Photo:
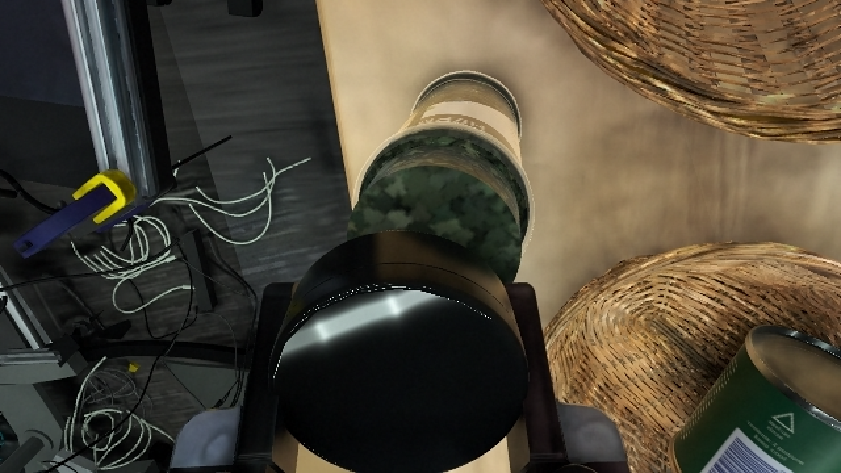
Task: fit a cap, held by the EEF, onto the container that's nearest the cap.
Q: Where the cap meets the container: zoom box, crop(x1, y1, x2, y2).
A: crop(240, 113, 600, 473)
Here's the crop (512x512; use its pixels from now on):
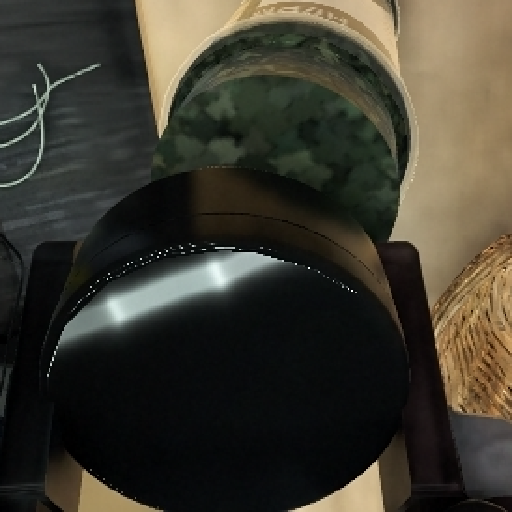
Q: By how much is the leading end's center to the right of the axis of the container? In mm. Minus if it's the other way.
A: -1.7
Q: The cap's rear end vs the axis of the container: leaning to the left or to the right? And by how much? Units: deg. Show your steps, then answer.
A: Leading end at (229, 307)
10 mm back along its center line: (227, 350)
If it were straight, that would be at (216, 349)
The difference has a component of 10.6 px to the right
At about 6.9 px/mm, that's 10.6 / 6.9 = 1.5 mm
Its rear end leans asin(1.5 / 10) = 9° that way, so its leading end points to the left
So: 9° right
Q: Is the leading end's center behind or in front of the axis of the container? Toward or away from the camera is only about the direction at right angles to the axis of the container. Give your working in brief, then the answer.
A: Leading end at (229, 307), container at (272, 194)
Gap along the axis ≈ 13.5 mm
Pushed straight on, it lands at (242, 260)
Its miss has a component of 71.7 px away from the viewer
Scale that way ≈ 5.01 px/mm
Offset = 71.7 / 5.01 = 14.3 mm
So: behind
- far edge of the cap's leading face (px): (197, 421)
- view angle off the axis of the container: 29°
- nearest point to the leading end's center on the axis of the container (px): (261, 237)
